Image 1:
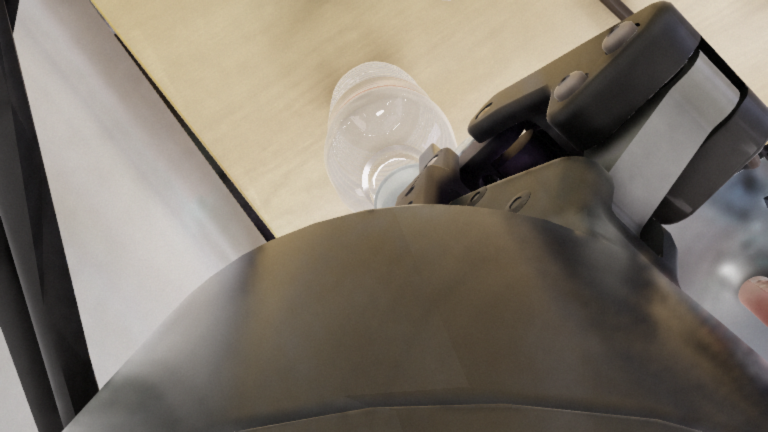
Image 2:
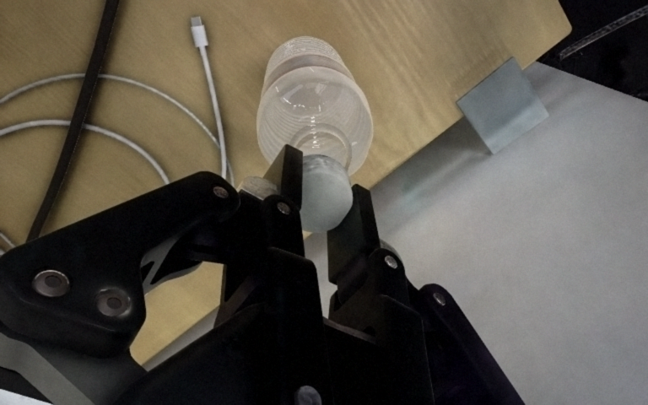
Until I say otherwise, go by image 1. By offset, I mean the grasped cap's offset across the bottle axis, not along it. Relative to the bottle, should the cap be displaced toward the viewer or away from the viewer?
Away from the viewer
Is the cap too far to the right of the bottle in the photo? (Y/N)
Y
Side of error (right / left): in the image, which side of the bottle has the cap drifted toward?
Right
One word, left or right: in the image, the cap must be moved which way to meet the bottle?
left
